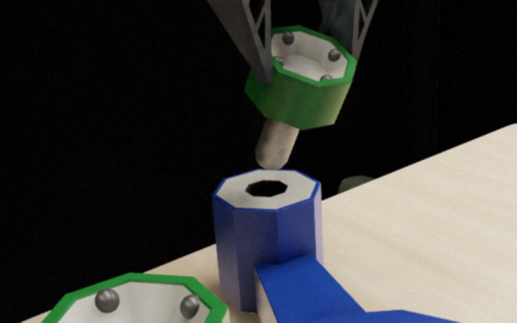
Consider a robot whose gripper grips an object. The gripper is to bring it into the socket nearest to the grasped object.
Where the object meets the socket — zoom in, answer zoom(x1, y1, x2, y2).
zoom(170, 50, 350, 230)
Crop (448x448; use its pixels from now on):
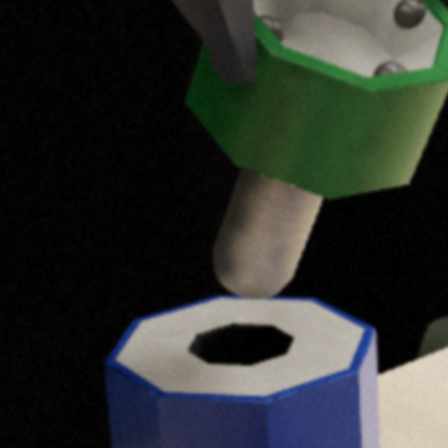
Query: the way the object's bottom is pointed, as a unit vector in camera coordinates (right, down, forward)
[-0.26, 0.72, 0.64]
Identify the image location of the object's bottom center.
(247, 276)
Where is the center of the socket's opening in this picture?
(241, 343)
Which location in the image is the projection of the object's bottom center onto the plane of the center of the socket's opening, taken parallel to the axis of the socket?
(252, 347)
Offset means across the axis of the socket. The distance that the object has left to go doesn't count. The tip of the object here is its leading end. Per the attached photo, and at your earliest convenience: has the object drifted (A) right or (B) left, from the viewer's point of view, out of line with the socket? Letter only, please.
A
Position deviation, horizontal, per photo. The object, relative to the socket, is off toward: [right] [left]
Right
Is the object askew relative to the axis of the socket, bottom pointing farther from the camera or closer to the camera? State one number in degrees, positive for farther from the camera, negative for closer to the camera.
+20.6
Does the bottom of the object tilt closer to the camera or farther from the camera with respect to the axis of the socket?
farther
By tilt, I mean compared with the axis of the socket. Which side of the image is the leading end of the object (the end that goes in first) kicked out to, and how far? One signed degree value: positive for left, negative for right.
18.0°
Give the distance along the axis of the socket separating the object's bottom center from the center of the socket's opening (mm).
10.8
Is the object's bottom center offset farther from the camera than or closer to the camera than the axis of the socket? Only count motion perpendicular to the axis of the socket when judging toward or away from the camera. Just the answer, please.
closer
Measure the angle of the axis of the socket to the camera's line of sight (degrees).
66.5
